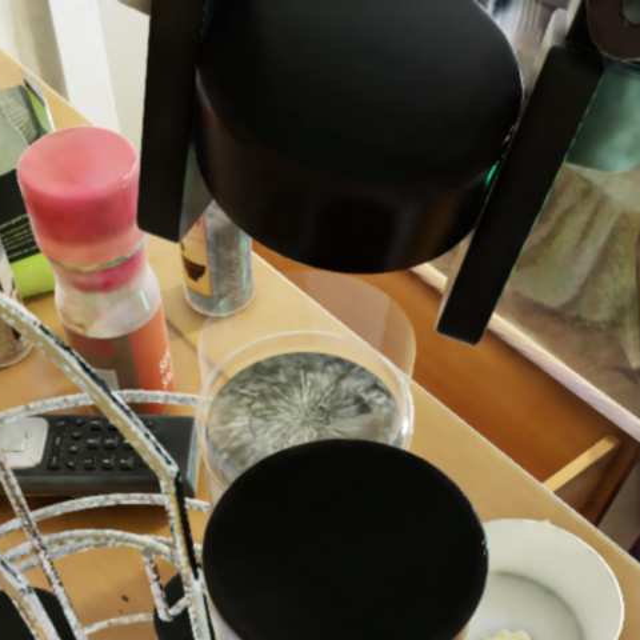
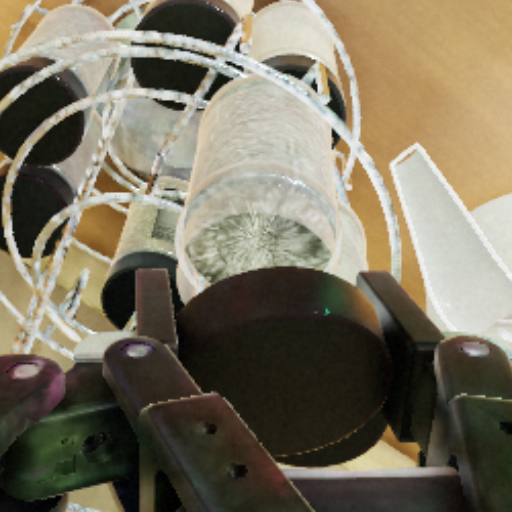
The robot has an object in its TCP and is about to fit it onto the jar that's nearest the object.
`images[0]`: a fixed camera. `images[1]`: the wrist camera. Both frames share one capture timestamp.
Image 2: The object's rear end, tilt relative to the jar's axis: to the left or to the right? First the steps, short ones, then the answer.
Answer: Leading end at (271, 345)
10 mm back along its center line: (278, 382)
If it were straight, that would be at (270, 377)
The difference has a component of 8.1 px to the right
At about 5.07 px/mm, that's 8.1 / 5.07 = 1.6 mm
Its rear end leans asin(1.6 / 10) = 9° that way, so its leading end points to the left
Final answer: Right

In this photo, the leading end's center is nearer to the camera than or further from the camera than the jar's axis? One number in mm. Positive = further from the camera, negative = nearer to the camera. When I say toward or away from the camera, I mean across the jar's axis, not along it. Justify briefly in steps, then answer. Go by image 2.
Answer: Image 2: leading end at (271, 345), jar at (257, 249)
Image 1: leading end at (345, 153), jar at (304, 404)
Let g be the gap along the axis, d the offset away from image 2's camera, and s the offset to the right in image 2
s ≈ 4.0 mm
In image 2 it looks 19.8 mm out along the axis: 0.55 g + 0.84 d - 0.02 s = 19.8
In image 1 it looks 35.1 mm out along the axis: 0.71 g - 0.69 d - 0.13 s = 35.1
Solving: g = 44.7 mm, d = -5.6 mm
Final answer: -5.6

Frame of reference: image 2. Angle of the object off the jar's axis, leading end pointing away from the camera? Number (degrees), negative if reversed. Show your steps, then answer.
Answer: Leading end at (271, 345)
10 mm back along its center line: (278, 382)
If it were straight, that would be at (270, 377)
The difference has a component of 4.4 px further from the camera
At about 3.7 px/mm, that's 4.4 / 3.7 = 1.2 mm
Its rear end leans asin(1.2 / 10) = 7° that way, so its leading end points nearer to the camera
Final answer: -7

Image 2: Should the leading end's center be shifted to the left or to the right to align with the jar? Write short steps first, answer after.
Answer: Leading end at (271, 345), jar at (257, 249)
Gap along the axis ≈ 44.8 mm
Pushed straight on, it lands at (274, 232)
Its miss has a component of 15.7 px to the right
Scale that way ≈ 3.88 px/mm
Offset = 15.7 / 3.88 = 4.0 mm
Final answer: Left
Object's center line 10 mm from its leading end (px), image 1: (360, 84)
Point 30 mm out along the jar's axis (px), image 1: (308, 266)
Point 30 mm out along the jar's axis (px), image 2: (253, 321)
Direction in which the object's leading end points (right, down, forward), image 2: [-0.03, -0.66, 0.75]
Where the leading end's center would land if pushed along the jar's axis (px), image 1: (329, 386)
